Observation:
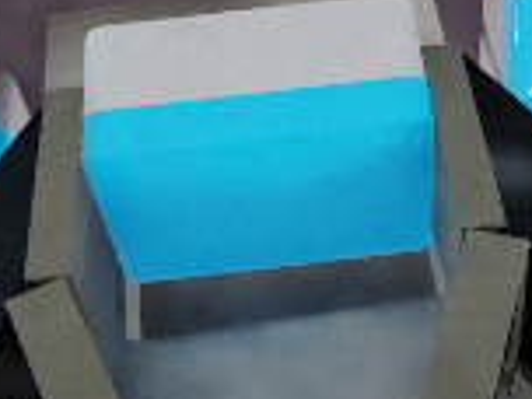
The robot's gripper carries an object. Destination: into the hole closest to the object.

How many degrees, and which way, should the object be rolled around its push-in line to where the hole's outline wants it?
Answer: 2° counterclockwise.

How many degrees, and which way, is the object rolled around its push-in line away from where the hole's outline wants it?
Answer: 2° clockwise.

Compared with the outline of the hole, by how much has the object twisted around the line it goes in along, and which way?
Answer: Clockwise, 2°.

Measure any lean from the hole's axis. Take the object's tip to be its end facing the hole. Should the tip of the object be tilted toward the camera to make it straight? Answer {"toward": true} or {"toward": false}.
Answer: {"toward": true}

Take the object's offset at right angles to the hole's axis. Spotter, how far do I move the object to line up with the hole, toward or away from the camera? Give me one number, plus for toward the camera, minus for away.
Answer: +7.9 mm

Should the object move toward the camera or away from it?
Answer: toward
